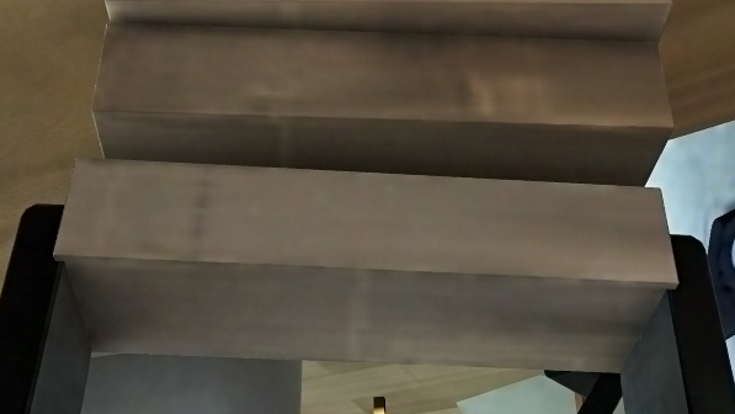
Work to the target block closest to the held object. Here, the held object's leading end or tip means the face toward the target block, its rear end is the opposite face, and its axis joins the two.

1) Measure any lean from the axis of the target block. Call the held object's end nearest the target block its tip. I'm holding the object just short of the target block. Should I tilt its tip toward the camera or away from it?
Toward the camera.
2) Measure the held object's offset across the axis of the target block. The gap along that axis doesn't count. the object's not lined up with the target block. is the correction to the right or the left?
to the right
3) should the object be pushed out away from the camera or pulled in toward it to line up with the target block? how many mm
pulled in toward the camera, 3.9 mm
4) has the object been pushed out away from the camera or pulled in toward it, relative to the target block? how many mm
pushed out away from the camera, 3.9 mm
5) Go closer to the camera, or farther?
Closer.
